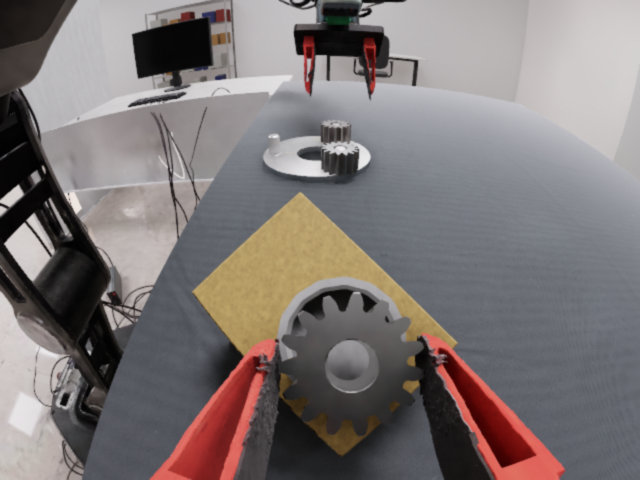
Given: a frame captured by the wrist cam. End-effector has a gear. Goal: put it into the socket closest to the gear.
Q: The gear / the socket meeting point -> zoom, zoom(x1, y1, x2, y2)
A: zoom(220, 230, 470, 480)
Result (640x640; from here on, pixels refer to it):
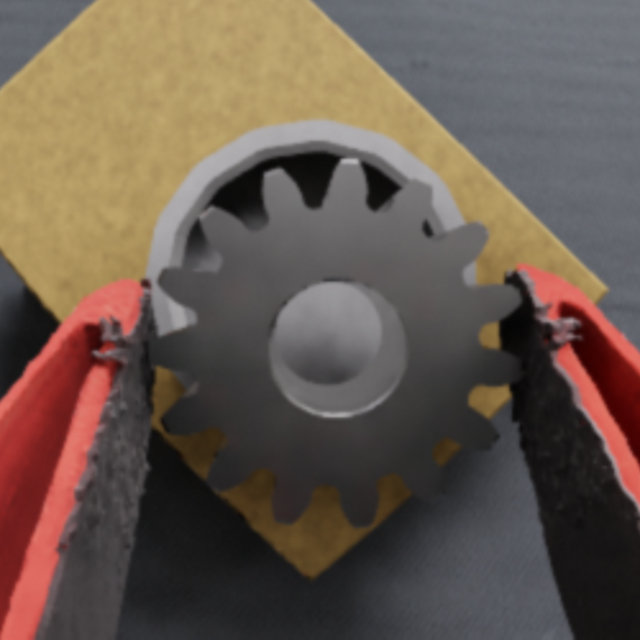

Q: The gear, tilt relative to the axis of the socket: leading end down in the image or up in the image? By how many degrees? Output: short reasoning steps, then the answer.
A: Leading end at [328, 333]
20 mm back along its center line: [335, 344]
If it were straight, that would be at [331, 348]
The difference has a component of 4.1 px up in the image
At about 8.39 px/mm, that's 4.1 / 8.39 = 0.5 mm
Its back end leans asin(0.5 / 20) = 1° that way, so its leading end points down in the image
Answer: 1° down

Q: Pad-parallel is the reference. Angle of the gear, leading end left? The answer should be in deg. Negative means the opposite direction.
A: 0

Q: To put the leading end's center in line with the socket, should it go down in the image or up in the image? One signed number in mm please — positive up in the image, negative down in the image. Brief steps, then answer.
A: Leading end at [328, 333], socket at [311, 284]
Gap along the axis ≈ 7.7 mm
Pushed straight in, it lands at [327, 328]
Its miss has a component of 44.5 px down in the image
Scale that way ≈ 6.51 px/mm
Offset = 44.5 / 6.51 = 6.8 mm
Answer: 6.8

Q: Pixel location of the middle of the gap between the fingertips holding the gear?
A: [326, 289]

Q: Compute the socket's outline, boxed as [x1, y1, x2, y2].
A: [167, 141, 455, 424]

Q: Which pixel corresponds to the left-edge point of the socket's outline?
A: [165, 283]

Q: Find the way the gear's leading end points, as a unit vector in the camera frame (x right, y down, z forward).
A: [0.05, 0.32, 0.95]
